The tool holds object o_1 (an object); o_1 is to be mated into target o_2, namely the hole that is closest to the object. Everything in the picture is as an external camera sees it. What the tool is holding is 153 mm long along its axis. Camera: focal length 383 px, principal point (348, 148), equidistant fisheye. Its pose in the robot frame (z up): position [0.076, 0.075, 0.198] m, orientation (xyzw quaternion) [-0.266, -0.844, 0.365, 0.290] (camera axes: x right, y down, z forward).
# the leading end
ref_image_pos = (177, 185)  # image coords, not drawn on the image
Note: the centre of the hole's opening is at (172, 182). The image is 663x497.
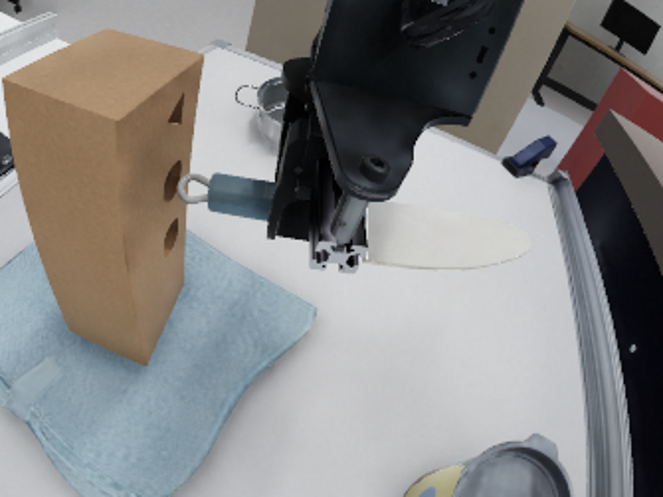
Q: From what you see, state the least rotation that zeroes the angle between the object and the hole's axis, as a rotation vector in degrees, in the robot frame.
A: [-1, -1, -9]
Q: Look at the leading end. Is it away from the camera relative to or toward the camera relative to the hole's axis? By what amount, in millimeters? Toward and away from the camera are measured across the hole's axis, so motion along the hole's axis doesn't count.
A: Hard to tell from this view: probably between 1.0 mm toward and 9.0 mm away. A closer look or another angle would help.
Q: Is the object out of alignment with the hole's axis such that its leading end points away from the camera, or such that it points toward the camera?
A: toward
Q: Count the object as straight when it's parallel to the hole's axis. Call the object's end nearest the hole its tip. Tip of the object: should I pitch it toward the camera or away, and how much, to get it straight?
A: Away, 5°
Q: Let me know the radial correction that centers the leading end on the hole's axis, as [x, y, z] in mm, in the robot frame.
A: [-0.1, -0.1, 0.1]
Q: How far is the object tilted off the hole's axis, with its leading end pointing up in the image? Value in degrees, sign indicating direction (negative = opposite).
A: -8
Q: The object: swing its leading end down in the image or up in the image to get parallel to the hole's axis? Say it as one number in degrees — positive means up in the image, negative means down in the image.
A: +8
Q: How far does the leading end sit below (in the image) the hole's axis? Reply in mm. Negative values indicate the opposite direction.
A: +0.2
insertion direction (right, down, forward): [-0.95, -0.29, -0.10]
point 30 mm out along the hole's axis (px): (248, 208)
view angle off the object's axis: 78°
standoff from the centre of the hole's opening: 2.1 mm
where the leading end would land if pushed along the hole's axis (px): (172, 183)
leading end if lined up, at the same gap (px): (177, 184)
